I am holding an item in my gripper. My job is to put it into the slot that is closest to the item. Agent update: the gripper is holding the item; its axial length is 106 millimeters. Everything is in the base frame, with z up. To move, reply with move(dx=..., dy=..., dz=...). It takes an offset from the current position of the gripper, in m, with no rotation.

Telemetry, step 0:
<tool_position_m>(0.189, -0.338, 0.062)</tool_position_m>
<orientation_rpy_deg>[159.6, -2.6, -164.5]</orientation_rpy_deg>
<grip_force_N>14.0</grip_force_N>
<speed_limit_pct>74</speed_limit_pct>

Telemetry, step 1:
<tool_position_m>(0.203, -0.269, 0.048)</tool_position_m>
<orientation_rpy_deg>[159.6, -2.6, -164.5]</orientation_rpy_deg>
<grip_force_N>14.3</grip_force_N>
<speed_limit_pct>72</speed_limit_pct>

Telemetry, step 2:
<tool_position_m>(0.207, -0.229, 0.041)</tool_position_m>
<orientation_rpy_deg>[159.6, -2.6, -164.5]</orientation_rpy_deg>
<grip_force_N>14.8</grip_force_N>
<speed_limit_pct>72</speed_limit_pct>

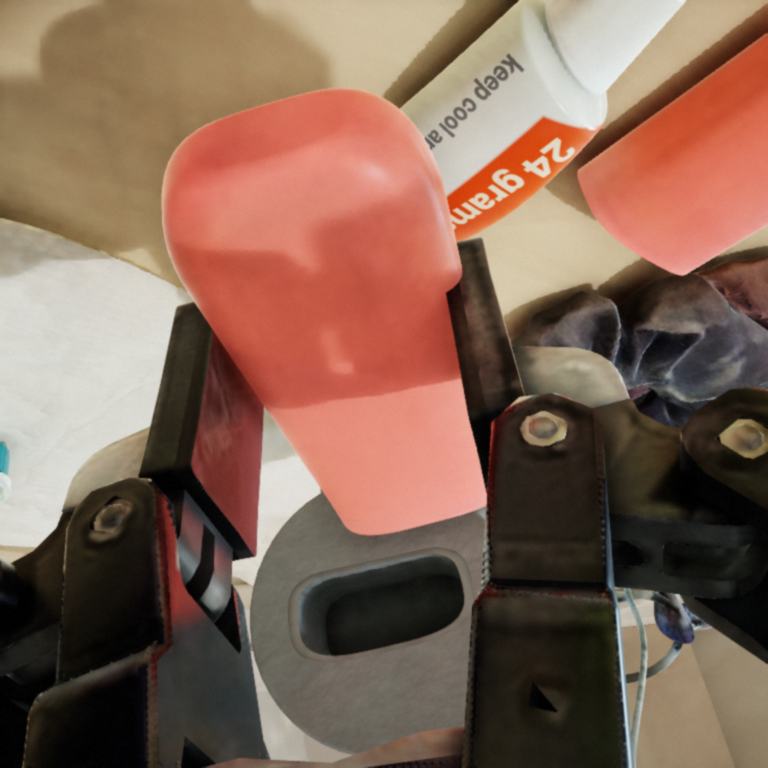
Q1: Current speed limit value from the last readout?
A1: 72%
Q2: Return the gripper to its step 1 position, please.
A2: move(dx=-0.004, dy=-0.040, dz=0.007)
